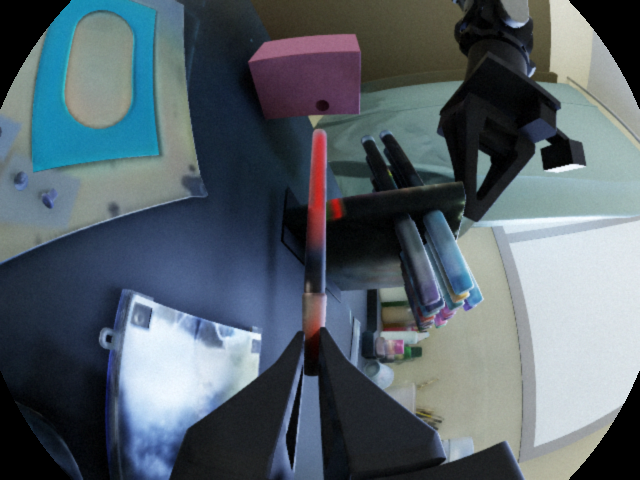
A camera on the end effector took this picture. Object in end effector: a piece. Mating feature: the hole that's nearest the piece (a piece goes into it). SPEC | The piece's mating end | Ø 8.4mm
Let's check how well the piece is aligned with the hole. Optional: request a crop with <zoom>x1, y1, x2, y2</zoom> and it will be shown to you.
<zoom>260, 70, 370, 180</zoom>
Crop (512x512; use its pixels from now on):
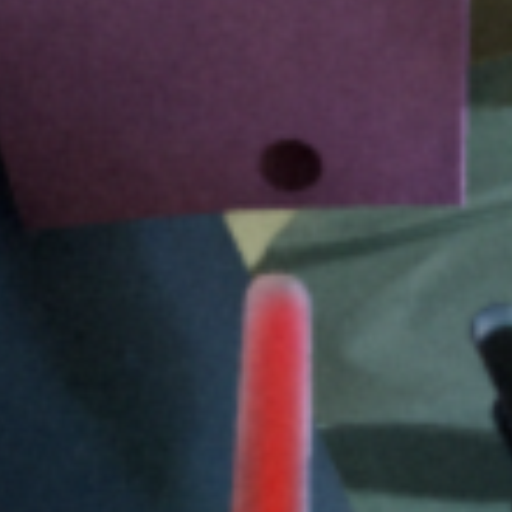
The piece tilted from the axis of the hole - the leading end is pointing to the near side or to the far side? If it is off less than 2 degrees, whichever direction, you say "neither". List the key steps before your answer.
If it were straight, the piece would be seen about 38° from end-on
It's seen about 52° from end-on
Its back end leans 52 - 38 = 14° to the far side, so its leading end points to the near side
Final answer: near side
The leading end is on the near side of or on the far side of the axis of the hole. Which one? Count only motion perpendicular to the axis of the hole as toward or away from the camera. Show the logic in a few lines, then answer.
Leading end at [277, 285], hole at [290, 166]
Gap along the axis ≈ 32.5 mm
Pushed straight in, it lands at [289, 155]
Its miss has a component of 10.3 px to the near side
Scale that way ≈ 5.61 px/mm
Offset = 10.3 / 5.61 = 1.8 mm
Final answer: near side
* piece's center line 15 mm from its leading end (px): [274, 384]
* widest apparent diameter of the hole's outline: 65 px
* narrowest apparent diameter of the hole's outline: 52 px
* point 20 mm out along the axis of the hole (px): [284, 241]
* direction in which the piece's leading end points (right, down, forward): [0.03, -0.98, 0.21]
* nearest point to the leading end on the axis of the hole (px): [279, 297]
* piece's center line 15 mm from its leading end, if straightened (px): [271, 363]
